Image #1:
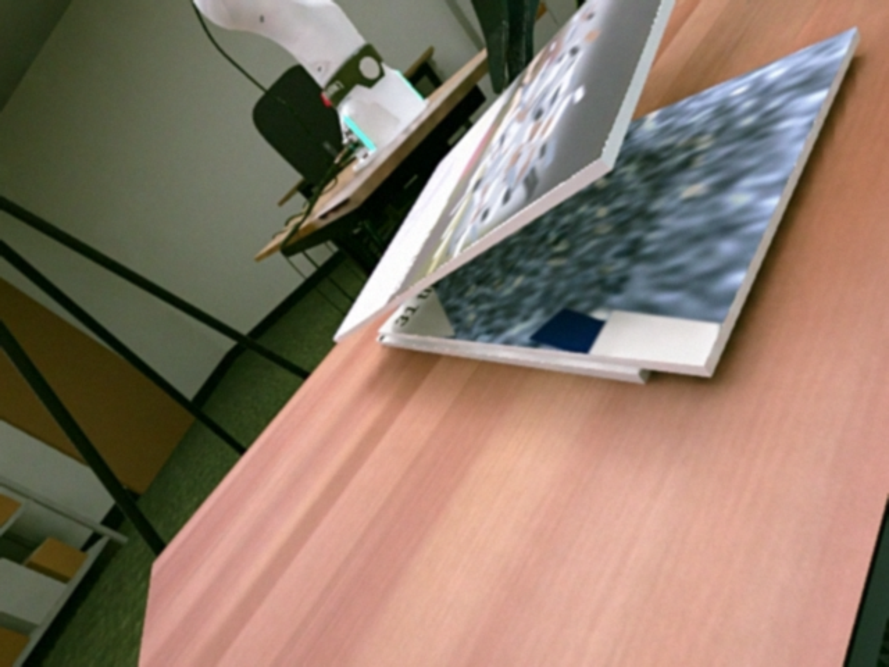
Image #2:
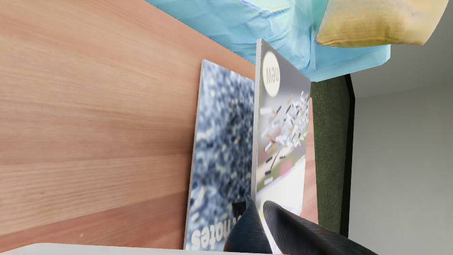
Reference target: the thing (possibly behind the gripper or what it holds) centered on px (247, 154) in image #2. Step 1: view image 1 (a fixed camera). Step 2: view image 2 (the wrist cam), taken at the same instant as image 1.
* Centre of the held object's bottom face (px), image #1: [478, 169]
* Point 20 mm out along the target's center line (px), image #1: [536, 194]
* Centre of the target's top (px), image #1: [553, 218]
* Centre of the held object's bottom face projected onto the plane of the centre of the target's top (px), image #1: [532, 240]
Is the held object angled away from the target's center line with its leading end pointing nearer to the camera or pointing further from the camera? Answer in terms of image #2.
Nearer
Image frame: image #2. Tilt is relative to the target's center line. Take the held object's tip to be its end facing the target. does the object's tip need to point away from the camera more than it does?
yes
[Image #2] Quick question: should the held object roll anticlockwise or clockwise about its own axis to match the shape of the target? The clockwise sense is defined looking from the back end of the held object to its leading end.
Clockwise
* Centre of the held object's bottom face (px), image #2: [286, 161]
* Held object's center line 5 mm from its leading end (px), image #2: [290, 161]
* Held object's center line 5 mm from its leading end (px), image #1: [472, 164]
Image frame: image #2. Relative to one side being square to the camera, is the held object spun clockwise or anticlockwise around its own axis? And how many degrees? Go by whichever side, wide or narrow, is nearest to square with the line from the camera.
Anticlockwise, 18°
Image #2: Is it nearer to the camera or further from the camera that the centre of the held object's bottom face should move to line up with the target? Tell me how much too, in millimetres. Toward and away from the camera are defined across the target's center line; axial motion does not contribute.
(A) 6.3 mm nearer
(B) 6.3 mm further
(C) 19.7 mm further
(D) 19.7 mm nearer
D
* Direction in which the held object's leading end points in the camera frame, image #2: [-0.75, -0.08, 0.65]
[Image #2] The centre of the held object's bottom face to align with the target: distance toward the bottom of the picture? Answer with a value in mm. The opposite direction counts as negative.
-3.3
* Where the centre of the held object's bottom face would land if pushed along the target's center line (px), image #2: [254, 157]
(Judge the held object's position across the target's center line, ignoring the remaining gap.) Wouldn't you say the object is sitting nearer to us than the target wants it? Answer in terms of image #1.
Yes
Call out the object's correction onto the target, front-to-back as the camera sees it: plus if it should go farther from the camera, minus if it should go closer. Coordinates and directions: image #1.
+7.9 mm
